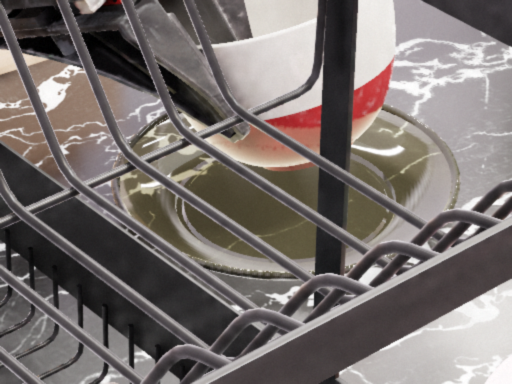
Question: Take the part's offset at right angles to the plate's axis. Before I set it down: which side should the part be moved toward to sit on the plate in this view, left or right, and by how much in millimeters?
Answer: Left, 9 millimeters
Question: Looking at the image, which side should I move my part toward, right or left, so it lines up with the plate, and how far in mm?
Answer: Left, 9 mm
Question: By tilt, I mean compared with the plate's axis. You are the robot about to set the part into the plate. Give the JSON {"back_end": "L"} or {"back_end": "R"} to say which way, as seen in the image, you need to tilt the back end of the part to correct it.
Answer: {"back_end": "R"}
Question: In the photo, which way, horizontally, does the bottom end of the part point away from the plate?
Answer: Right
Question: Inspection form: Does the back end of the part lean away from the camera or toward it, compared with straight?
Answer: The back end leans 9.7° away from the camera.
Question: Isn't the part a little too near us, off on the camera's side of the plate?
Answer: No
